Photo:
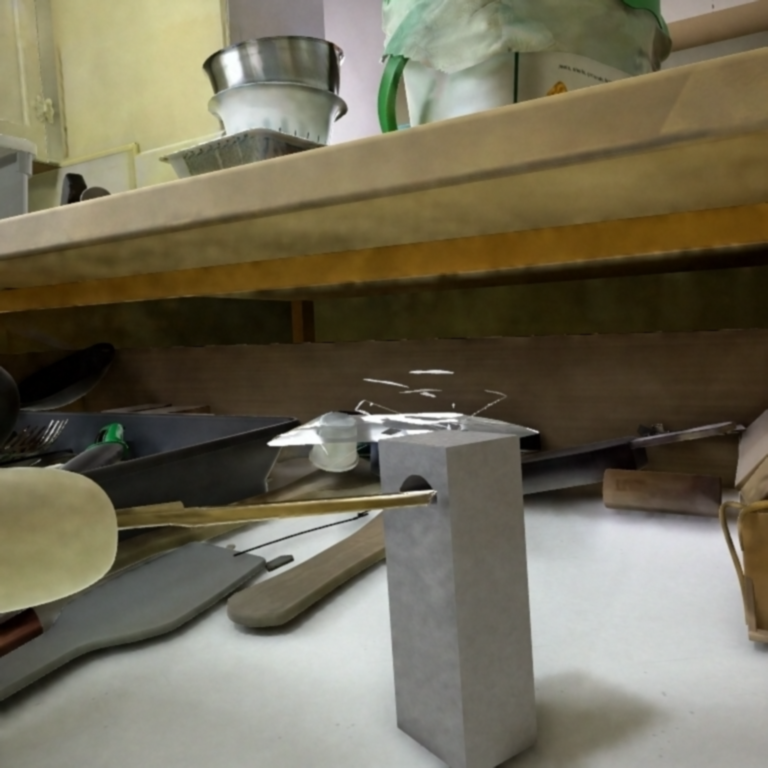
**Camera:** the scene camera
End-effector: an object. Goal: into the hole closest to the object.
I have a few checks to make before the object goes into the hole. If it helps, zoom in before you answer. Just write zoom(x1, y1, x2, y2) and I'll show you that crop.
zoom(320, 360, 580, 620)
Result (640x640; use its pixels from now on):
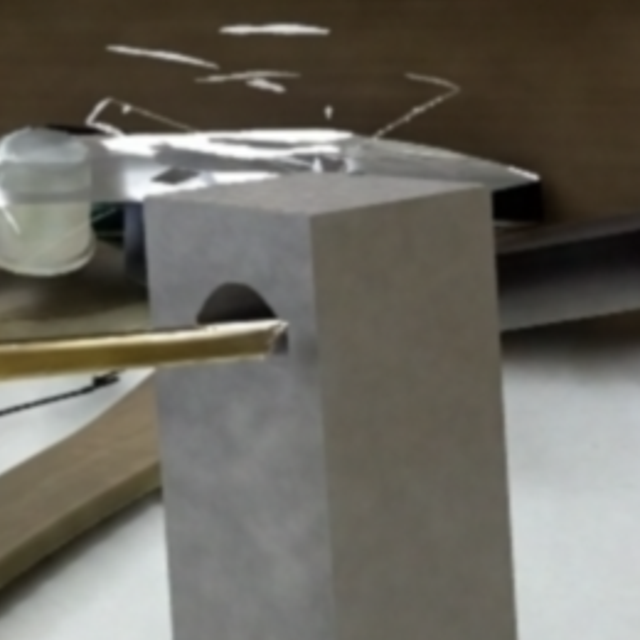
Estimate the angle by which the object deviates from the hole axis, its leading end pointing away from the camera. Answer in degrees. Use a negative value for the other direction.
5
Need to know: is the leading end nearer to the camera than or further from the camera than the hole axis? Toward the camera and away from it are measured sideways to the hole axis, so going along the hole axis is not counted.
nearer
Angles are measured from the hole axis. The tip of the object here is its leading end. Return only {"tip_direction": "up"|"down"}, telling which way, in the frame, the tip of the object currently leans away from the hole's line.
{"tip_direction": "down"}
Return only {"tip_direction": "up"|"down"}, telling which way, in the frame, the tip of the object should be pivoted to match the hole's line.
{"tip_direction": "up"}
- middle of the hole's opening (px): [239, 320]
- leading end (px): [284, 324]
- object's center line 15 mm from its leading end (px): [154, 342]
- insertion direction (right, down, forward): [0.82, -0.07, 0.56]
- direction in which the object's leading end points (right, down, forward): [0.79, 0.00, 0.62]
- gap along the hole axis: 1.1 mm
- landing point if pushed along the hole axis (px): [294, 322]
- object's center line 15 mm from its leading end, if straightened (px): [148, 354]
